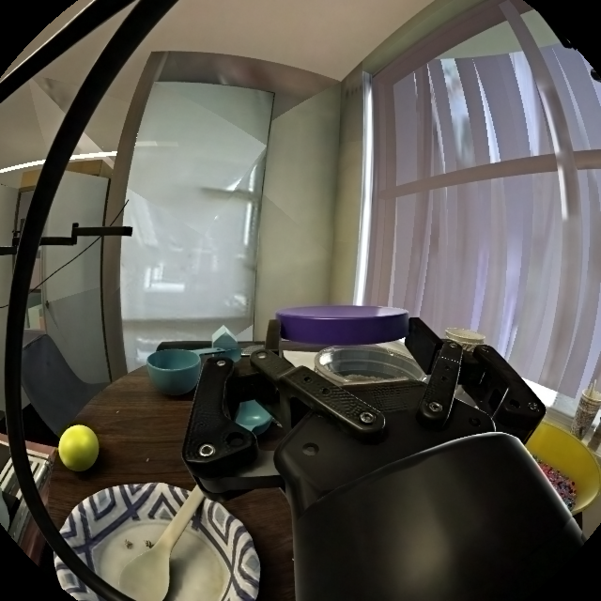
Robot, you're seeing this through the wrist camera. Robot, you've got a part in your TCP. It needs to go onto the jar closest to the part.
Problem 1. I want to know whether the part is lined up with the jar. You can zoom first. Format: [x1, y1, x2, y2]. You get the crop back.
[150, 210, 460, 520]
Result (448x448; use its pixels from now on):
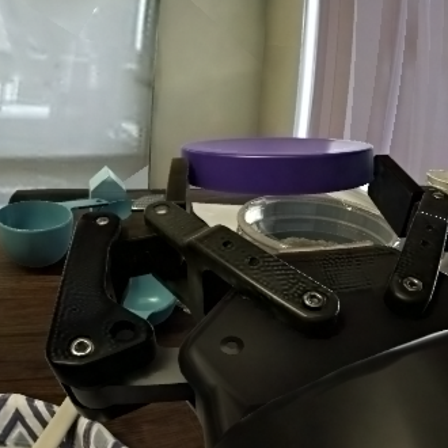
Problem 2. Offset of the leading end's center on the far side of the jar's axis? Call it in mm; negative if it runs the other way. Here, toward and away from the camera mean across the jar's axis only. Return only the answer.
-9.5
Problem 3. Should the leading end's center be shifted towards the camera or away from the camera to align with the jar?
away
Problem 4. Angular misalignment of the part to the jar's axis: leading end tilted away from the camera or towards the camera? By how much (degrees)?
4° towards
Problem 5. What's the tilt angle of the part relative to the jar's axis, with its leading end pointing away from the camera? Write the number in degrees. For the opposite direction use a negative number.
-4
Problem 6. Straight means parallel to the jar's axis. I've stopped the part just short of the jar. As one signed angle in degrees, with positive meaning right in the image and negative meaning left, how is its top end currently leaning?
-7°
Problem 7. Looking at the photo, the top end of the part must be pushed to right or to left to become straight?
right
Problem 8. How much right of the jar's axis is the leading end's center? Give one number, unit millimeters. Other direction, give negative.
-25.3
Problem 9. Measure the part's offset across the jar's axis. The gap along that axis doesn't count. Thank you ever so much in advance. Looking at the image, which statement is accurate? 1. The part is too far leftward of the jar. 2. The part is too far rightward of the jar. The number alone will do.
1
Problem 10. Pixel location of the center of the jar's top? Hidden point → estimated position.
(320, 218)
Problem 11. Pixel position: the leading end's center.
(276, 173)
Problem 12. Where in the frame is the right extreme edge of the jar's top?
(398, 227)
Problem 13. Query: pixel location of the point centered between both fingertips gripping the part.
(278, 163)
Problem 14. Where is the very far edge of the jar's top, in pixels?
(319, 194)
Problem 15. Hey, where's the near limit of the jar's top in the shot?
(321, 253)
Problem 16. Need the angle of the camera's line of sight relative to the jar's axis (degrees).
70
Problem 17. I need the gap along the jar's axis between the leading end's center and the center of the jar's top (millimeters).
23.0
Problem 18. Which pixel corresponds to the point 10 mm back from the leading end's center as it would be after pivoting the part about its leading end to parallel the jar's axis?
(279, 153)
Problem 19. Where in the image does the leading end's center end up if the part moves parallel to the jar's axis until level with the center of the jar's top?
(271, 217)
